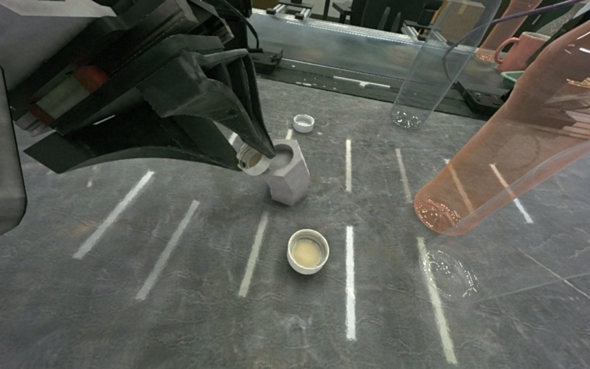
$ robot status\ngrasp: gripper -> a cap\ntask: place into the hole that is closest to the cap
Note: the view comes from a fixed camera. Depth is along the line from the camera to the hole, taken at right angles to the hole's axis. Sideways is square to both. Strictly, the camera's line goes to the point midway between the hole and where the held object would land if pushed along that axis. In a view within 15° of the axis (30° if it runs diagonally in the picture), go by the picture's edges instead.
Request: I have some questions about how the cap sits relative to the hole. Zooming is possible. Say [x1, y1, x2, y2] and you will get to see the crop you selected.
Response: [190, 80, 320, 210]
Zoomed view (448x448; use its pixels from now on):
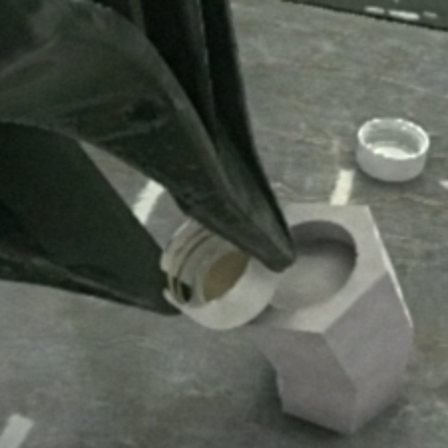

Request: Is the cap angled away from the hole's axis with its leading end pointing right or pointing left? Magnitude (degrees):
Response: Right, 7.9°

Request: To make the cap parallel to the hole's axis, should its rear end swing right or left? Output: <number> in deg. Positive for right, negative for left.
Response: +7.9

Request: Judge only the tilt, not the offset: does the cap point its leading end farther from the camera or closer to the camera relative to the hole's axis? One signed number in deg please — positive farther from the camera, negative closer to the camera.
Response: +2.0
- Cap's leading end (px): [234, 282]
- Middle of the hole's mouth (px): [304, 263]
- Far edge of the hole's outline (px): [281, 231]
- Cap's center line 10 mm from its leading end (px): [214, 265]
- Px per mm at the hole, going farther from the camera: 2.7
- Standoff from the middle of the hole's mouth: 3 mm
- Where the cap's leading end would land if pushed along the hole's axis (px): [240, 289]
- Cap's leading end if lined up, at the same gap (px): [300, 255]
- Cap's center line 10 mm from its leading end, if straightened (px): [218, 261]
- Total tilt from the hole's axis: 8.1°
